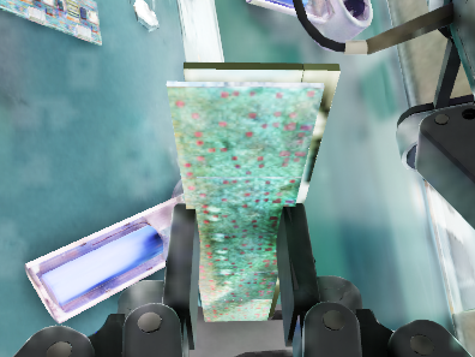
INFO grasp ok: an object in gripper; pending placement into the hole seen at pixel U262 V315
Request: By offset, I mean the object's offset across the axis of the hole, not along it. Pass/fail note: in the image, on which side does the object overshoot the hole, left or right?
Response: Left
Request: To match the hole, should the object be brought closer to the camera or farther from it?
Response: Farther
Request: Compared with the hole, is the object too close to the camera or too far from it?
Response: Too close
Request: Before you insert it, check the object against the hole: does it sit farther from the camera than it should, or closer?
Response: Closer
